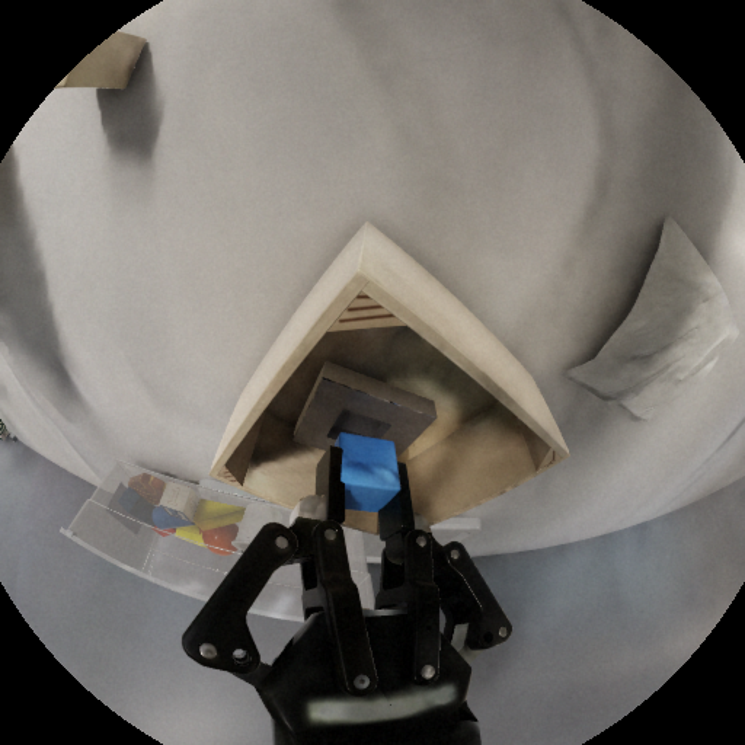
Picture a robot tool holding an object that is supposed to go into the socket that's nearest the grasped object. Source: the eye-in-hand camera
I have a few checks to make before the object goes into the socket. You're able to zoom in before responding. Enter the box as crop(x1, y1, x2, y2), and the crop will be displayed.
crop(270, 340, 440, 510)
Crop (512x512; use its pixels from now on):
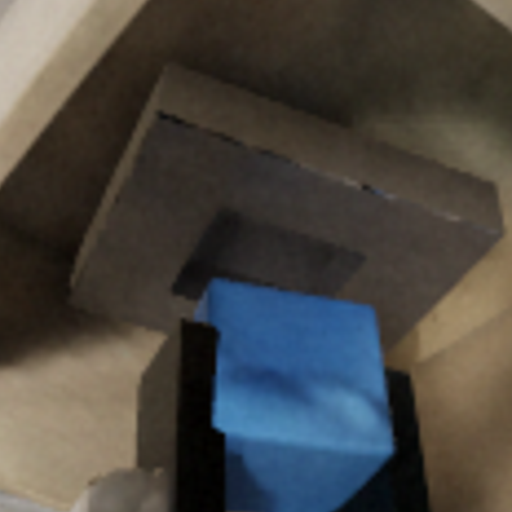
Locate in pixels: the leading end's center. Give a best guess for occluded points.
[270, 335]
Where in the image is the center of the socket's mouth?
[265, 275]
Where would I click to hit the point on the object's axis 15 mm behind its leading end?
[273, 407]
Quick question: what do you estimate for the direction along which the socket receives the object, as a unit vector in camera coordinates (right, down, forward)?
[0.01, -0.65, 0.76]
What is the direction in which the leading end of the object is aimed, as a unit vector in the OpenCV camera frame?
[-0.06, -0.63, 0.77]
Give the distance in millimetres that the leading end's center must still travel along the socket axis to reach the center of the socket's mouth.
18 mm
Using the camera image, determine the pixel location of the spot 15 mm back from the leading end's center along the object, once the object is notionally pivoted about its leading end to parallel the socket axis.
[266, 408]
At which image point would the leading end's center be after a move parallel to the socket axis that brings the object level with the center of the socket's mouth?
[273, 258]
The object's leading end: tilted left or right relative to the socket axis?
Left
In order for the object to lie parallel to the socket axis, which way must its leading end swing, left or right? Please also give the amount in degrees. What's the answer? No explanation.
4 degrees right
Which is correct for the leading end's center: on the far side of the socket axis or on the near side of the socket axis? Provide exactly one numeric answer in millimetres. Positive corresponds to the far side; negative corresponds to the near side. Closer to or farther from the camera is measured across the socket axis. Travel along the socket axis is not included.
-5
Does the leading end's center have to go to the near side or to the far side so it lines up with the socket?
Far side
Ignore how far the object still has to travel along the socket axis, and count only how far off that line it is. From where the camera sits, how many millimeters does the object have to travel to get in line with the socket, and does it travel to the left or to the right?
1 mm, to the left
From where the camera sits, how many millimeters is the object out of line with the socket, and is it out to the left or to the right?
1 mm, to the right
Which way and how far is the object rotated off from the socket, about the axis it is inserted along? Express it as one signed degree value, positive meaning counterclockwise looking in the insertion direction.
+6°
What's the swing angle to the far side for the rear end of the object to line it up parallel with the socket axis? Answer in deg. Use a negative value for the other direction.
1
